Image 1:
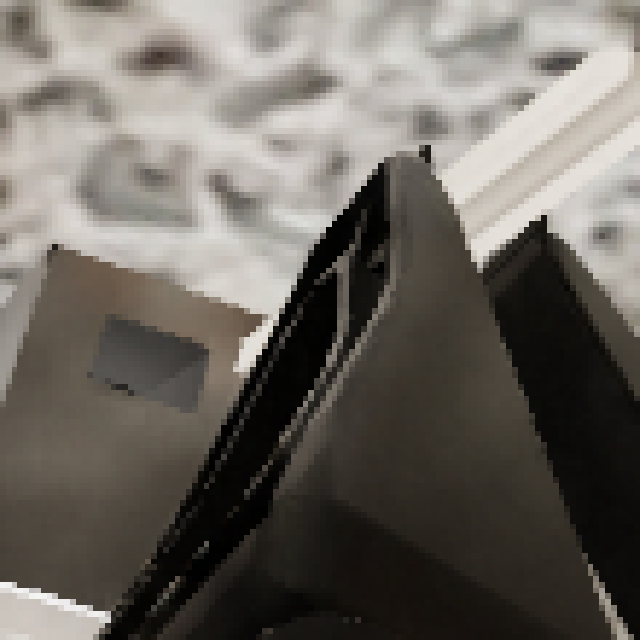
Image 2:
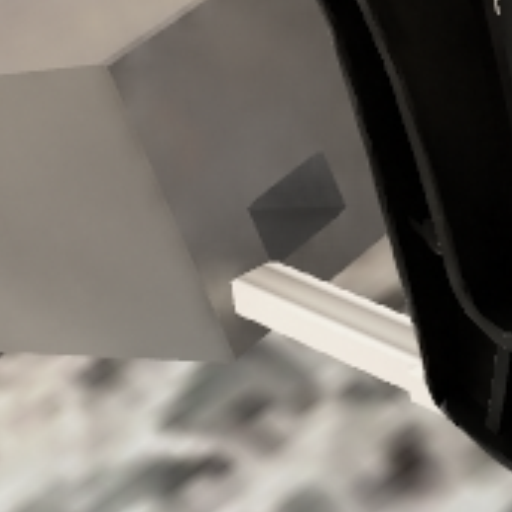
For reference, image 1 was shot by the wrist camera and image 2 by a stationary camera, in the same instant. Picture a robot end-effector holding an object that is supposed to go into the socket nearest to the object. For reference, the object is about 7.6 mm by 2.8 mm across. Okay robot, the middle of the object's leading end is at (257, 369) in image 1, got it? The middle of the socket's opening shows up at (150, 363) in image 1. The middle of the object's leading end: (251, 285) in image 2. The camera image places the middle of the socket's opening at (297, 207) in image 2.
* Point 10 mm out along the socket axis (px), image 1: (174, 346)
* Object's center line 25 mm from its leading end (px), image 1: (383, 274)
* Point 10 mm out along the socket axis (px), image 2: (374, 205)
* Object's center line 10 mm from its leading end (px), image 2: (326, 317)
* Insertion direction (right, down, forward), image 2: [-0.62, 0.13, 0.78]
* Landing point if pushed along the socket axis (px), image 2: (237, 284)
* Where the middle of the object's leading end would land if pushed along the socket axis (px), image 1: (252, 372)

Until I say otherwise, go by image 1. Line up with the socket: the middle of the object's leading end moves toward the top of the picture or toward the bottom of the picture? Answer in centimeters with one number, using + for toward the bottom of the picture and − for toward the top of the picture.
-0.02

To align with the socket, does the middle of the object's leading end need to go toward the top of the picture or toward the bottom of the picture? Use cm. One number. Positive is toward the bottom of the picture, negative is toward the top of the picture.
-0.02

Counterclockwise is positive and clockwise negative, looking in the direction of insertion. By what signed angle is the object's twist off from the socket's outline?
-7°

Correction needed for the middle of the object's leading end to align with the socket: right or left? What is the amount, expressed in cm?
1.07 cm left

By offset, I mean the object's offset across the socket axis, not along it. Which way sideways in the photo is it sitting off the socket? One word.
right

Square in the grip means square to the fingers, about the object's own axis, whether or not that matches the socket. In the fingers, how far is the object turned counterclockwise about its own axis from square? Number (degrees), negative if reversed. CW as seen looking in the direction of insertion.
+1

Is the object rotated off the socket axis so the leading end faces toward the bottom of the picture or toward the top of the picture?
Down

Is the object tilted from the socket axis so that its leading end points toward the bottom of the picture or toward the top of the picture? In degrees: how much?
11° down

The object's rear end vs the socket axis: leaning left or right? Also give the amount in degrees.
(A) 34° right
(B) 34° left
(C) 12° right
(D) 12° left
C

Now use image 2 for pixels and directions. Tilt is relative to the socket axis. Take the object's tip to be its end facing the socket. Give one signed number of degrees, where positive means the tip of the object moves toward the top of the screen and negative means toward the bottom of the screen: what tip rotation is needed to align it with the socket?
-16

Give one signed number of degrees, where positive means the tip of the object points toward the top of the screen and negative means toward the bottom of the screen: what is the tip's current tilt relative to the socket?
16
